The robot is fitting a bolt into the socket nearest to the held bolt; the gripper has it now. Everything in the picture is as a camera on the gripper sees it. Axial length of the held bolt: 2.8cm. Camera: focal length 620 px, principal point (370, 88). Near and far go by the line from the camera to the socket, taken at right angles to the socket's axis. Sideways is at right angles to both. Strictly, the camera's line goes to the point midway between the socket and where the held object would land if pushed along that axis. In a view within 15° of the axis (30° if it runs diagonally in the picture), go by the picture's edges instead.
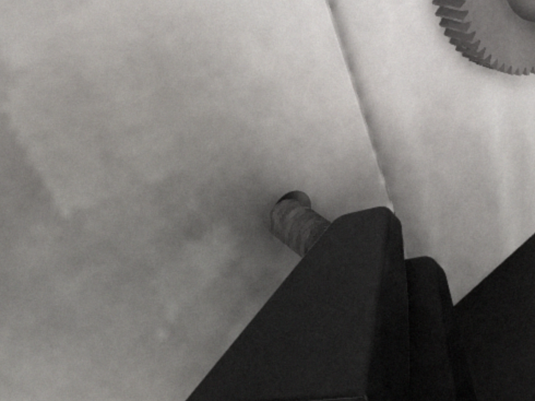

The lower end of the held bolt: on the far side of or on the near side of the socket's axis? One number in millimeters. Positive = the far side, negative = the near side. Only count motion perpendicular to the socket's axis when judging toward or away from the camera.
-3
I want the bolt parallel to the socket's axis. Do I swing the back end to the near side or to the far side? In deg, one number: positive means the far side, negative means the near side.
-1
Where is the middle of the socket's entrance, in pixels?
(292, 212)
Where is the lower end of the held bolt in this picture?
(285, 217)
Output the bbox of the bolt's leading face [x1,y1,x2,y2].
[267, 197, 302, 236]
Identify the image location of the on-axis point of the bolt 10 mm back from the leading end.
(314, 238)
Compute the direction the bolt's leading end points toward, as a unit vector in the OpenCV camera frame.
[-0.63, -0.23, 0.74]
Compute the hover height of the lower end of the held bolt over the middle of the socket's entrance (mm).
3 mm
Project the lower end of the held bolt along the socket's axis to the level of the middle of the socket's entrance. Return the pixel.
(277, 210)
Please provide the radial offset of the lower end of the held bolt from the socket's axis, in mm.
4 mm
